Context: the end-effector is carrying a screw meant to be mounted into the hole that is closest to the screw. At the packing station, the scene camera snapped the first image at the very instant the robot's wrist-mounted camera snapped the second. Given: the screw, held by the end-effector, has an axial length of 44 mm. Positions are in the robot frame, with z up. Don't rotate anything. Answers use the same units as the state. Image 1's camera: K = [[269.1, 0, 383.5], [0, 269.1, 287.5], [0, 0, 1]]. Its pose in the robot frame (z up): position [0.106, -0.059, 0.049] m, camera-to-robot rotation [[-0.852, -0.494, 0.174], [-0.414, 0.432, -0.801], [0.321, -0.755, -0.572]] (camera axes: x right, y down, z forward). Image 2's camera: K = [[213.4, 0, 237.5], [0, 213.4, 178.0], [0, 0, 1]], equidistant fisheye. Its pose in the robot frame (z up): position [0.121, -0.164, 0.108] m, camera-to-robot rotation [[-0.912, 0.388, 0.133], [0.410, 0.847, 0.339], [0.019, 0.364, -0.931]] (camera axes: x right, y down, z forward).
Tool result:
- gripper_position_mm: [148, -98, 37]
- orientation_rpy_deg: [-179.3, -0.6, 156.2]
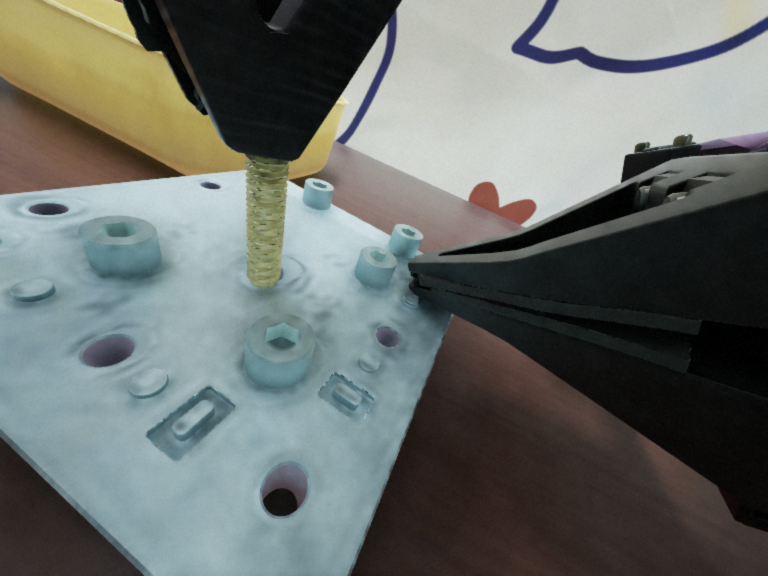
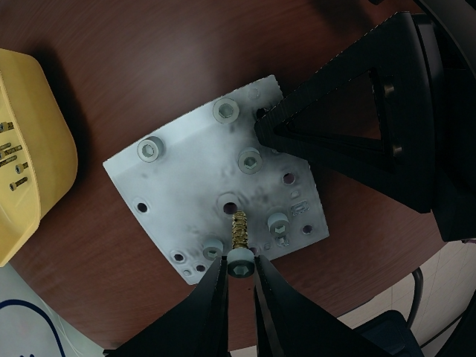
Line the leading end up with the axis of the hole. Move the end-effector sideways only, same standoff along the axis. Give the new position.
[152, -103, 37]
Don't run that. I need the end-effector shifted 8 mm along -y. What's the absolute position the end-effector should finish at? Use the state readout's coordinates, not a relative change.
[148, -106, 37]
